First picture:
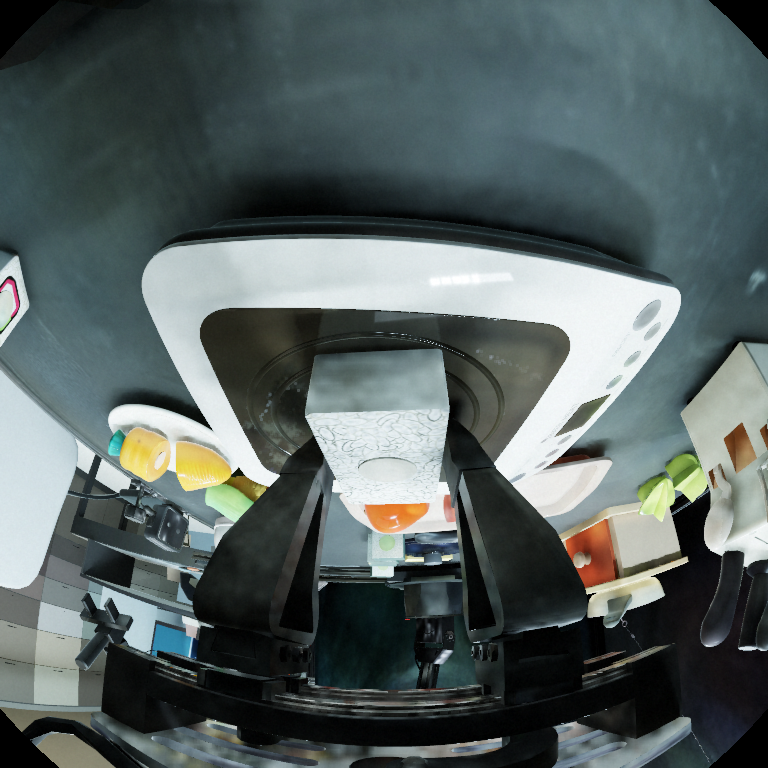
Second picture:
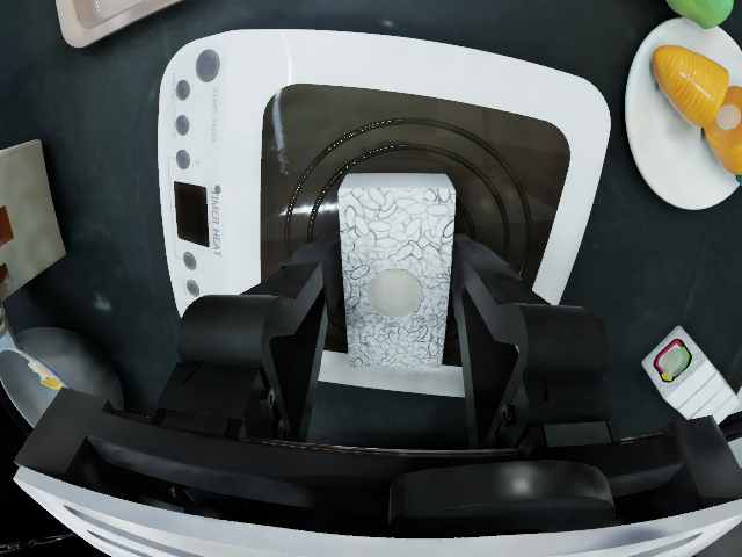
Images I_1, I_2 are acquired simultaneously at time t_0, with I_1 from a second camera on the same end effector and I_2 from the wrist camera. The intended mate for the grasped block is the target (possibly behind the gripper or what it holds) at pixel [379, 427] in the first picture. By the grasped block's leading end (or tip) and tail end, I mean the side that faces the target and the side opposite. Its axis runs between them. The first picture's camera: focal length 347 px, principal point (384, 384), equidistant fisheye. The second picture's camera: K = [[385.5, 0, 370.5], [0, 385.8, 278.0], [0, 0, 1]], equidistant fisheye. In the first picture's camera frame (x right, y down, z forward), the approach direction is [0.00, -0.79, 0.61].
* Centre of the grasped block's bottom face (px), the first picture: (386, 418)
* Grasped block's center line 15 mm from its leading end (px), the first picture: (386, 455)
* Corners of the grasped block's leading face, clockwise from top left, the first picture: (313, 353), (442, 347), (432, 459), (351, 461)
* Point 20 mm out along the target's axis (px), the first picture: (379, 476)
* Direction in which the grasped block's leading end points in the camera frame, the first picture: [0.01, -0.79, 0.62]
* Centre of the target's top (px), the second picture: (404, 246)
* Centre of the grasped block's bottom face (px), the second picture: (396, 263)
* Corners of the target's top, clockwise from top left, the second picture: (229, 28), (622, 90), (517, 402), (237, 368)
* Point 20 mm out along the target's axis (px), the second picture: (405, 270)
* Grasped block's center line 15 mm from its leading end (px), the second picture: (396, 281)
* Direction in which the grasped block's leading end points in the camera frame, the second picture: [0.06, -0.47, 0.88]
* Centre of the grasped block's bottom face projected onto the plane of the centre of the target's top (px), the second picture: (396, 262)
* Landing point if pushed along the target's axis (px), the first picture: (386, 417)
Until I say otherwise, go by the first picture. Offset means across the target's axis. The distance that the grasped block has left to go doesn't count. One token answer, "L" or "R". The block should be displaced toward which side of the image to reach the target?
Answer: L
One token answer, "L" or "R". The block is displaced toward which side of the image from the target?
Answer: R
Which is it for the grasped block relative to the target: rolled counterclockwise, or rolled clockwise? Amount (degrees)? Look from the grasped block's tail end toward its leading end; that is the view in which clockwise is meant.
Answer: 8° counterclockwise
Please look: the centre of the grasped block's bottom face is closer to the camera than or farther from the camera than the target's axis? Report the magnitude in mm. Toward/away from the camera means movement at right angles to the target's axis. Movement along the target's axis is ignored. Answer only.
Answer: 7 mm closer
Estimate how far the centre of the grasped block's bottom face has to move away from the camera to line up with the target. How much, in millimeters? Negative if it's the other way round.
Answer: +7
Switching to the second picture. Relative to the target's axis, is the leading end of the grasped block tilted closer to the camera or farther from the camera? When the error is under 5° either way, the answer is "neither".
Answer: neither
